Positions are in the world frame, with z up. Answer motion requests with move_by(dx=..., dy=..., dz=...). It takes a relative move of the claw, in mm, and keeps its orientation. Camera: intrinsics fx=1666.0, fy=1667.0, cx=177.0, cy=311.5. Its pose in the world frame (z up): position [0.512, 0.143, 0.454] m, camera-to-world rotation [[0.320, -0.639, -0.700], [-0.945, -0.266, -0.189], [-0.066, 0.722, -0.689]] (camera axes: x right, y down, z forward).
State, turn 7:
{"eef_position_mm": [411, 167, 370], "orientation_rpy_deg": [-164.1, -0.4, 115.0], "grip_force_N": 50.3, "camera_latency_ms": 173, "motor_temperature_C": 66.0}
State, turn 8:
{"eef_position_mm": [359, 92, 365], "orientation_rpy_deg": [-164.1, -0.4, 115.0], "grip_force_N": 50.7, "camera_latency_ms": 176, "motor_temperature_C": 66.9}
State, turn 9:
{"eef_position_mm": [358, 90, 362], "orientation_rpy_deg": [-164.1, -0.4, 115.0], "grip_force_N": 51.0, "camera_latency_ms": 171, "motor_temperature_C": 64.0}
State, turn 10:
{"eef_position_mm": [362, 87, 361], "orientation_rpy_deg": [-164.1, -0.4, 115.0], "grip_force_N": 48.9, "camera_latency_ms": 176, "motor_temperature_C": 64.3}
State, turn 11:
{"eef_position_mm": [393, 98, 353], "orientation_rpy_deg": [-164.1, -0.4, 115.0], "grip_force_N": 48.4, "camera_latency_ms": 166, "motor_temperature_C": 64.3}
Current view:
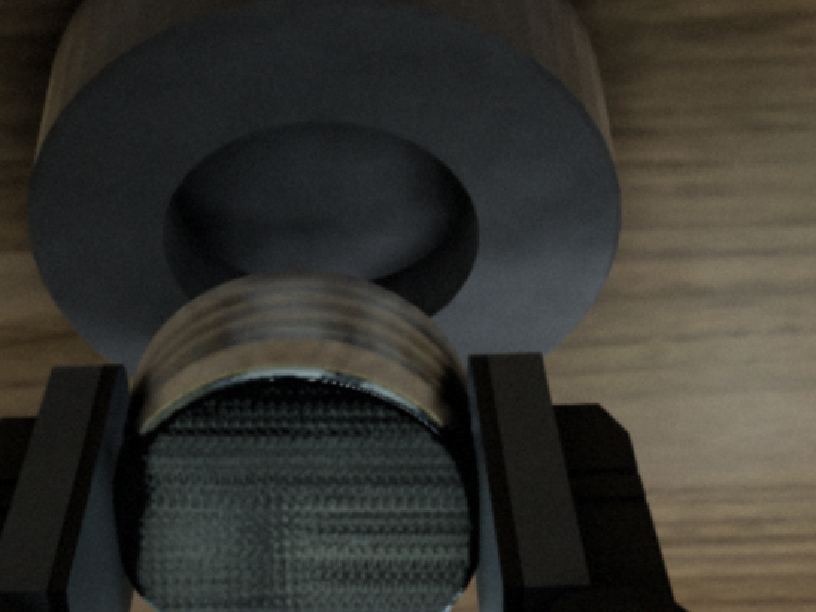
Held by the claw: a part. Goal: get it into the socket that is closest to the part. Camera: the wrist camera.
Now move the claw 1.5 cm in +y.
move_by(dx=0, dy=15, dz=0)
